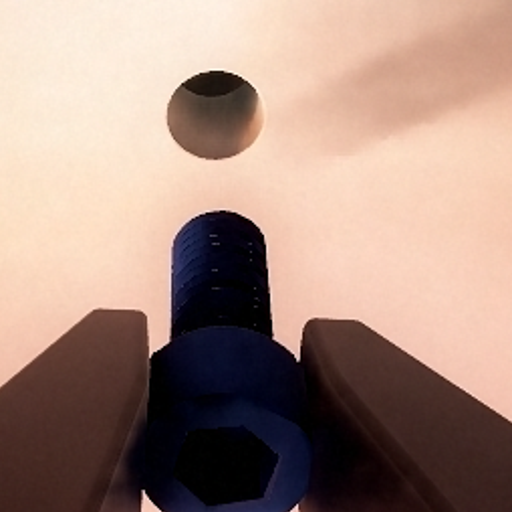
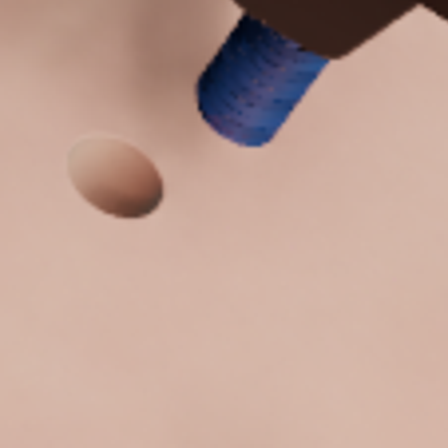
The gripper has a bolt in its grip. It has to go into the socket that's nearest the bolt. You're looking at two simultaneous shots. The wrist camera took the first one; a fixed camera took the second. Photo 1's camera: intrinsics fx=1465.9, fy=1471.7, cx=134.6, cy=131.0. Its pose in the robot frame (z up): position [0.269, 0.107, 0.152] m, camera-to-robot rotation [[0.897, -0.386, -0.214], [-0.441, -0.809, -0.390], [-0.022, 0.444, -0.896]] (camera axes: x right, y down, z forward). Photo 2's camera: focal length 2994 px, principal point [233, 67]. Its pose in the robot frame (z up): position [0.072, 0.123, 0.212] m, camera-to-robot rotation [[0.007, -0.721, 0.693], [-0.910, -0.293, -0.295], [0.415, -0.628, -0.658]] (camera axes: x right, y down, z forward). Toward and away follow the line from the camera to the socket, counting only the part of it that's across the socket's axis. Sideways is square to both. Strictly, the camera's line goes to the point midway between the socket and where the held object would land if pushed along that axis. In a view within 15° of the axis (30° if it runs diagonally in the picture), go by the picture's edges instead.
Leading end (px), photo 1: [218, 247]
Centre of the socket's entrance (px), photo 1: [215, 116]
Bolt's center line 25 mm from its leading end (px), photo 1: [224, 434]
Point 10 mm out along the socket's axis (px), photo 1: [218, 166]
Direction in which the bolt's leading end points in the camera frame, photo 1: [0.03, -0.46, 0.89]
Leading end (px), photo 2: [235, 108]
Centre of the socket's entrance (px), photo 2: [116, 175]
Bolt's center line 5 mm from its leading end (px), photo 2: [261, 72]
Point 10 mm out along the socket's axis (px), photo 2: [161, 105]
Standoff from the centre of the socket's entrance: 14.6 mm
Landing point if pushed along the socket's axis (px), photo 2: [166, 211]
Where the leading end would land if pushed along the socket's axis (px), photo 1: [214, 167]
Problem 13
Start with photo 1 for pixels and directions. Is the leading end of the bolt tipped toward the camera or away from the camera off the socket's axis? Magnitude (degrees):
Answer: Toward, 1°
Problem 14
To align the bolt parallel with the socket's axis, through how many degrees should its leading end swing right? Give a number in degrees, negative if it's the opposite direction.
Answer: -1
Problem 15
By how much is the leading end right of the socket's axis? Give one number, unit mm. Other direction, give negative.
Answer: -0.4
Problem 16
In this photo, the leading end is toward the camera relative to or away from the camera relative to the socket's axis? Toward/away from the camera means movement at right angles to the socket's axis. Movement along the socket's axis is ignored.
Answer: Away
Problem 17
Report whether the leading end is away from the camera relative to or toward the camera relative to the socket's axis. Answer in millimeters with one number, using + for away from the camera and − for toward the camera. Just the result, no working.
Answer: 5.4
